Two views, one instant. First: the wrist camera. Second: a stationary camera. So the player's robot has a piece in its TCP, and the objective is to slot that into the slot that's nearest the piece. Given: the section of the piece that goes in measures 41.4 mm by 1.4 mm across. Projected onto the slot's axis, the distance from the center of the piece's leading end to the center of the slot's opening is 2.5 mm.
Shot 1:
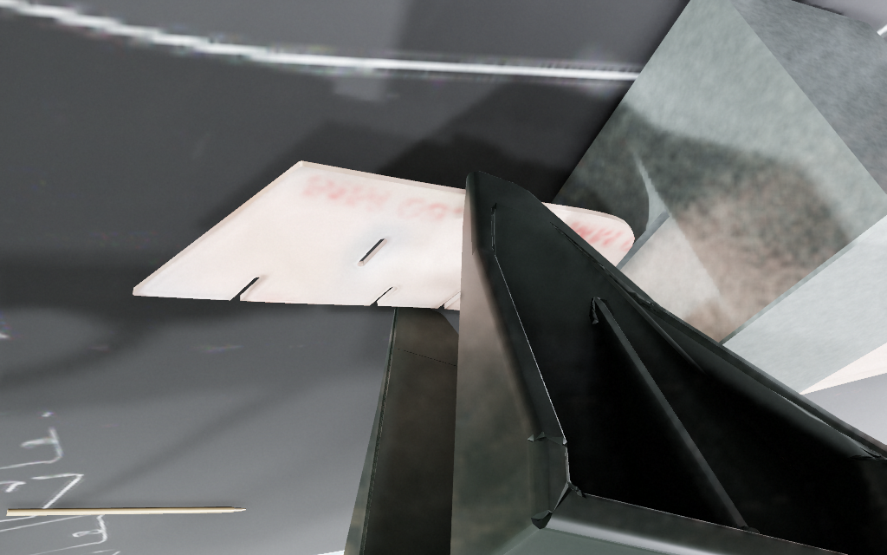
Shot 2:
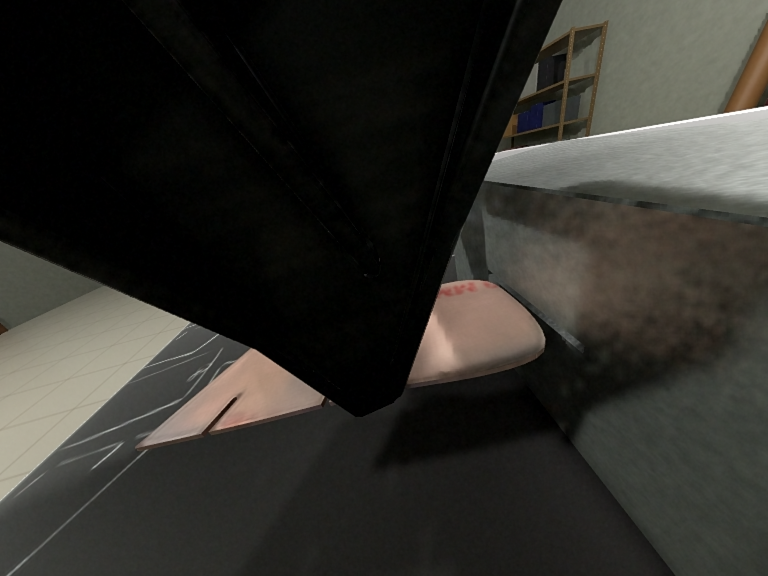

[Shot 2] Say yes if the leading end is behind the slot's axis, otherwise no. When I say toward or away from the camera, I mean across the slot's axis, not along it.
No

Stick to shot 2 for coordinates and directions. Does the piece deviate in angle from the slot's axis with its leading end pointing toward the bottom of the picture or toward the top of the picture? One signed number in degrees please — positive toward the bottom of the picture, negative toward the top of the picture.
0

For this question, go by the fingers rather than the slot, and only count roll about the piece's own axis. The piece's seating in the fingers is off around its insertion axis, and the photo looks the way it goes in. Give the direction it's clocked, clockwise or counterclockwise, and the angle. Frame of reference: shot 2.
clockwise, 4°
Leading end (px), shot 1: x=608, y=270
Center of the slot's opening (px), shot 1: x=617, y=267
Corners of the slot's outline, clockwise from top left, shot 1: x=665, y=208, x=669, y=216, x=577, y=316, x=575, y=308
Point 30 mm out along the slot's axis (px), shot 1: x=514, y=262
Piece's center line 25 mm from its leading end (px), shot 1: x=523, y=266
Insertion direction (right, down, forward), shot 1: [0.92, 0.03, 0.39]
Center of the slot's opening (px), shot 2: x=523, y=300
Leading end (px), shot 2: x=516, y=302
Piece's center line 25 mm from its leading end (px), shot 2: x=435, y=324
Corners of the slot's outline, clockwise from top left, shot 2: x=487, y=269, x=584, y=345, x=583, y=353, x=488, y=274
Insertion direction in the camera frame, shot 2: [0.96, -0.28, -0.03]
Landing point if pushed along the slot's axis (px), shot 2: x=524, y=299
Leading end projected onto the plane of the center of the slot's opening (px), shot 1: x=617, y=271
